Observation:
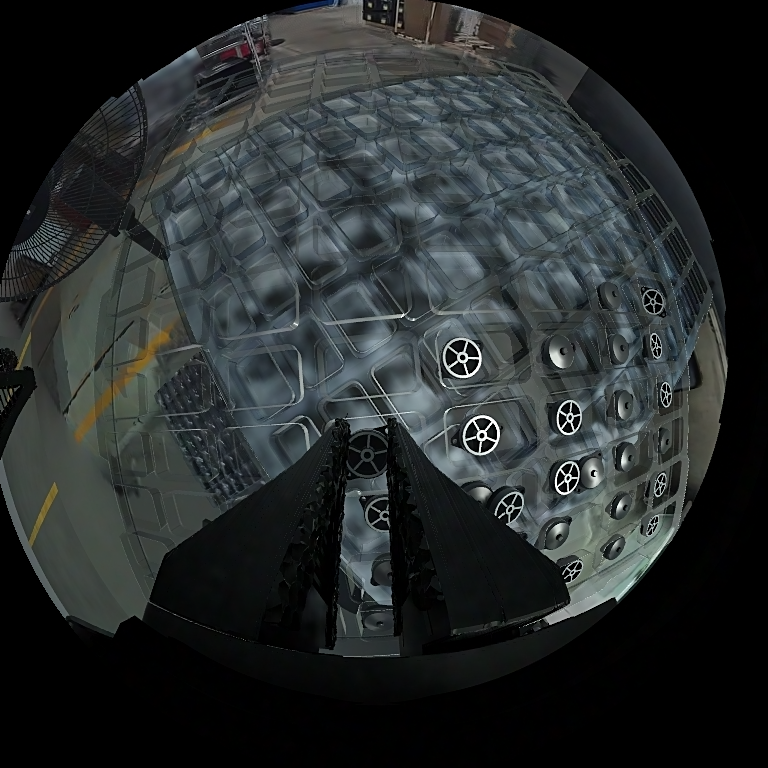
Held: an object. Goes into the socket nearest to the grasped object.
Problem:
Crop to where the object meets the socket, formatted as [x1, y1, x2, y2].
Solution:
[240, 320, 440, 520]
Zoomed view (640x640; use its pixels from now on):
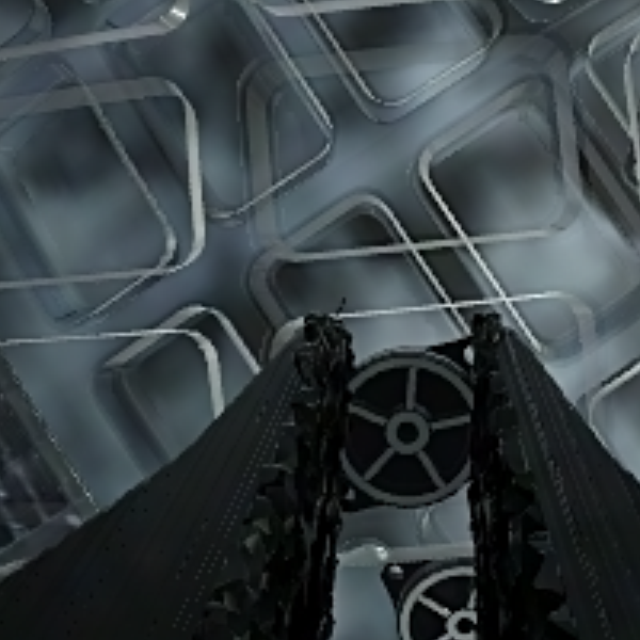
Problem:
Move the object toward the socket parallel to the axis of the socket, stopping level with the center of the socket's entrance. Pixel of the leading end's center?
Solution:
[410, 418]
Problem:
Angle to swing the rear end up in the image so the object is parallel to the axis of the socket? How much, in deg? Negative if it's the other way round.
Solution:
-2
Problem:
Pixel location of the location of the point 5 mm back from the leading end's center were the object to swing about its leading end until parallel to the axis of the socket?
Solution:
[407, 431]
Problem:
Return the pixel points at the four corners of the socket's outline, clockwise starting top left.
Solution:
[261, 319], [595, 285], [613, 490], [287, 522]
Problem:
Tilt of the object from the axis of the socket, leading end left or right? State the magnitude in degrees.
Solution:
0°
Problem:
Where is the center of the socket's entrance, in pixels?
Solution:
[439, 409]
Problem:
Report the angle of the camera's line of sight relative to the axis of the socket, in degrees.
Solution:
10
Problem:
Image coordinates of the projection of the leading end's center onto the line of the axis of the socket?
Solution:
[438, 413]
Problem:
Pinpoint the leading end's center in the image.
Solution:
[409, 423]
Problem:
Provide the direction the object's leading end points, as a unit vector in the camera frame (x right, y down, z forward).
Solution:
[-0.02, 0.08, 1.00]
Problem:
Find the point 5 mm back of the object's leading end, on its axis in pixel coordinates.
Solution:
[407, 430]
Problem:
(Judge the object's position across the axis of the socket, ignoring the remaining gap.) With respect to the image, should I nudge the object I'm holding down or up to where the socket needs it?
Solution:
up
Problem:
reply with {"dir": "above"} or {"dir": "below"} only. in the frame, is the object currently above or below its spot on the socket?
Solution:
{"dir": "below"}
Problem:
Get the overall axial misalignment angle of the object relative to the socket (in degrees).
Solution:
2
